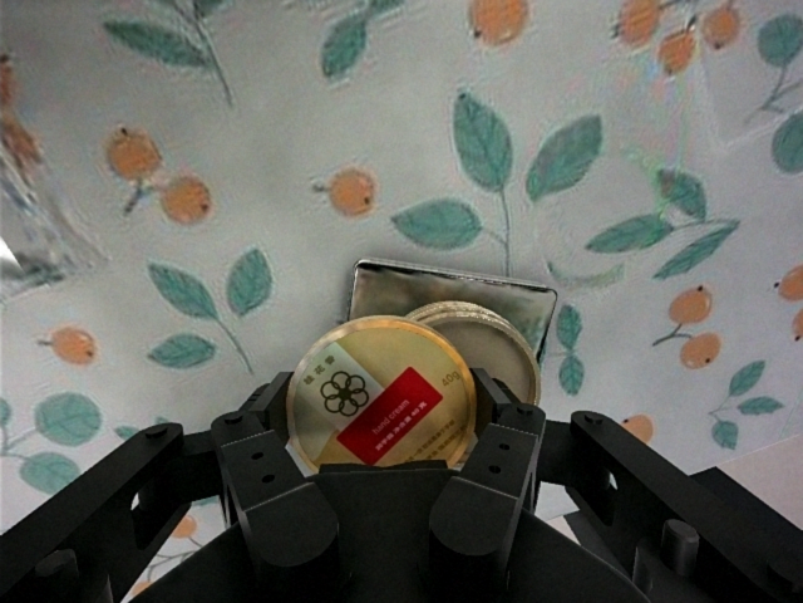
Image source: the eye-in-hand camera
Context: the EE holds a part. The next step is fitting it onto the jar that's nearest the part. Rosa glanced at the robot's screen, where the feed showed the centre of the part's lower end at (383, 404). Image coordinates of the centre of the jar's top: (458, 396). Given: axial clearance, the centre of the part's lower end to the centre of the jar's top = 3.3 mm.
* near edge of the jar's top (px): (444, 316)
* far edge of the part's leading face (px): (401, 483)
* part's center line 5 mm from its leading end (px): (383, 410)
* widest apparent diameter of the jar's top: 170 px
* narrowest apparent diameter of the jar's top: 150 px
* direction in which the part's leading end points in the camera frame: [-0.06, -0.17, 0.98]
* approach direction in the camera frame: [-0.05, -0.24, 0.97]
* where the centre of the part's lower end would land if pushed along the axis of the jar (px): (383, 400)
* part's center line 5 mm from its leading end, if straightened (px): (383, 411)
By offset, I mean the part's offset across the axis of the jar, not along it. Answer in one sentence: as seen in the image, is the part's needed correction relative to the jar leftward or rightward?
Its needed correction is rightward.
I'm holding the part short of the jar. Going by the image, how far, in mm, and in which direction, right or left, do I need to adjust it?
31 mm, right
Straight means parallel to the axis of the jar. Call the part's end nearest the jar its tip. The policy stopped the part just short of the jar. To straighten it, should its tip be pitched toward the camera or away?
Its tip should be pitched toward the camera.
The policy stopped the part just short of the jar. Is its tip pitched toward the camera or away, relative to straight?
Its tip is pitched away from the camera.
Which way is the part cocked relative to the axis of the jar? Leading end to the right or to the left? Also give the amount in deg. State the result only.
1 degree left
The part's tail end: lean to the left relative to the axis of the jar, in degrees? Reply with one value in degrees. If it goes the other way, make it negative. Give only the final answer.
-1
